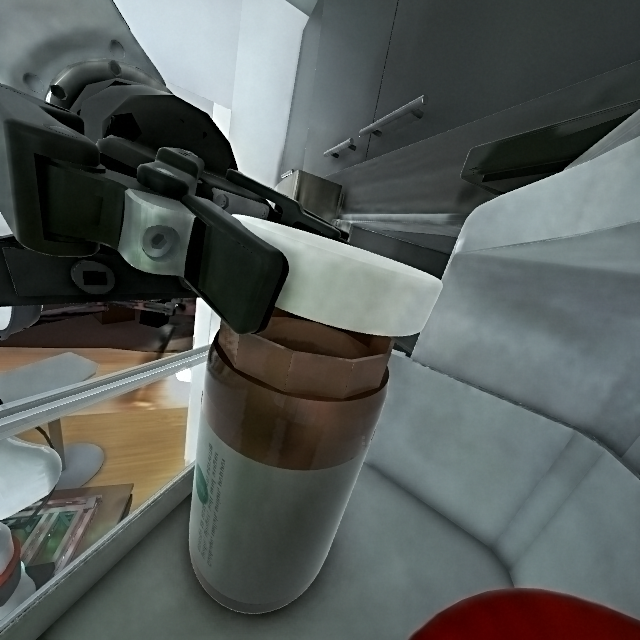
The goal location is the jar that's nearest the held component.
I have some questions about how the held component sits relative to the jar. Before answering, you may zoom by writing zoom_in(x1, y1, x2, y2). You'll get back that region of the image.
zoom_in(130, 60, 510, 440)
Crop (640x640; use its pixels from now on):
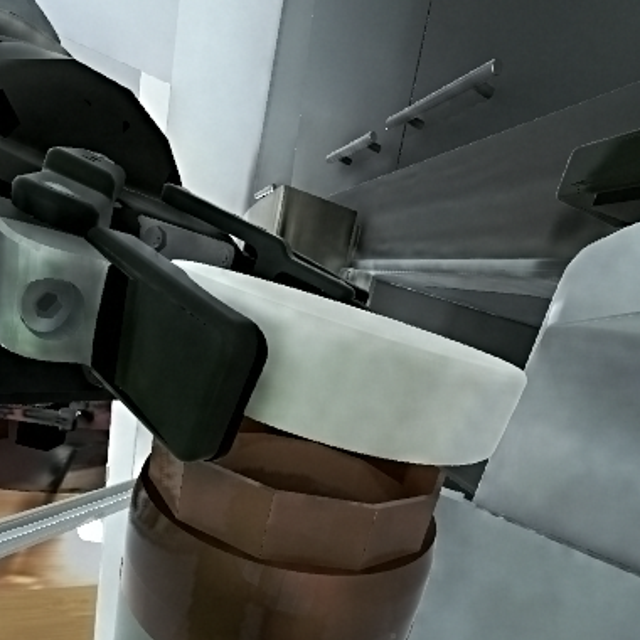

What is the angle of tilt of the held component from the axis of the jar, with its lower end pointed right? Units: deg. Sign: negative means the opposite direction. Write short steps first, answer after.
Lower end at (328, 383)
10 mm back along its center line: (342, 340)
If it were straight, that would be at (339, 339)
The difference has a component of 2.7 px right
At about 4.64 px/mm, that's 2.7 / 4.64 = 0.6 mm
Its rear end leans asin(0.6 / 10) = 3° that way, so its lower end points left
Final answer: -3

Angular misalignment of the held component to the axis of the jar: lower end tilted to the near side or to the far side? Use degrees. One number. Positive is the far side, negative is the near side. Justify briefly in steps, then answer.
If it were straight, the held component would be seen about 80° from end-on
It's seen about 77° from end-on
Its rear end leans 80 - 77 = 3° to the near side, so its lower end points to the far side
Final answer: 3

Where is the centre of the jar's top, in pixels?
(307, 434)

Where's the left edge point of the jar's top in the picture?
(168, 400)

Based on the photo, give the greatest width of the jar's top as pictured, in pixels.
293

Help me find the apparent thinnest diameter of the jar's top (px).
96

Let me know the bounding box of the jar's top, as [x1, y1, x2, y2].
[157, 391, 445, 506]

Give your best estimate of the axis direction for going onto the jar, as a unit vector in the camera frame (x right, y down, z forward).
[-0.23, 0.92, 0.31]

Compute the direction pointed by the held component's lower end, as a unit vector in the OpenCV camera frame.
[-0.29, 0.89, 0.35]

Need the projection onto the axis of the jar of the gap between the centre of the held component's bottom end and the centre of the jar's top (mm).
13.2

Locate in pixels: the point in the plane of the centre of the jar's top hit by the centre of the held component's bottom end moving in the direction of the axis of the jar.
(315, 438)
